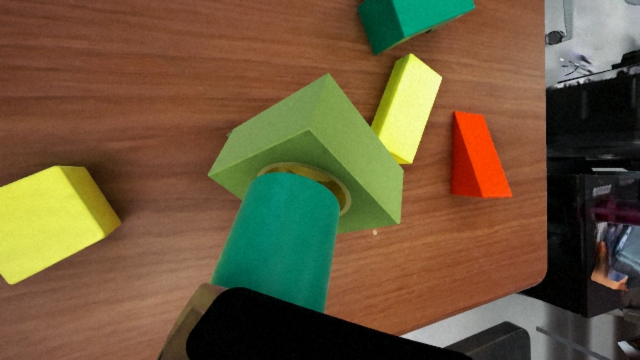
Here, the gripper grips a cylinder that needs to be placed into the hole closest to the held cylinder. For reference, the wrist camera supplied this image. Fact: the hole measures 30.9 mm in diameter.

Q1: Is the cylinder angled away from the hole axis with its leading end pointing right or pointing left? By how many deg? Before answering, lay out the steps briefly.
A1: Leading end at (293, 201)
20 mm back along its center line: (276, 260)
If it were straight, that would be at (274, 260)
The difference has a component of 2.1 px right
At about 3.62 px/mm, that's 2.1 / 3.62 = 0.6 mm
Its back end leans asin(0.6 / 20) = 2° that way, so its leading end points left
So: 2° left
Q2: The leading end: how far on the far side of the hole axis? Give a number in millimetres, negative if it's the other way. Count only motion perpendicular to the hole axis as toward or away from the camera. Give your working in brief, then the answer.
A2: Leading end at (293, 201), hole at (302, 194)
Gap along the axis ≈ 7.8 mm
Pushed straight in, it lands at (300, 181)
Its miss has a component of 11.3 px towards the camera
Scale that way ≈ 1.6 px/mm
Offset = 11.3 / 1.6 = 7.1 mm
So: -7.1
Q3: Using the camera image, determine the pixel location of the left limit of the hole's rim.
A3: (260, 181)
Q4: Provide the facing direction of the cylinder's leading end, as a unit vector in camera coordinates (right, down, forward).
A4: [0.18, -0.78, 0.60]
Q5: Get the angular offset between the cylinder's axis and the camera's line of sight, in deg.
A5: 58
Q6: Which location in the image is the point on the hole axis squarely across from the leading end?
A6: (297, 213)
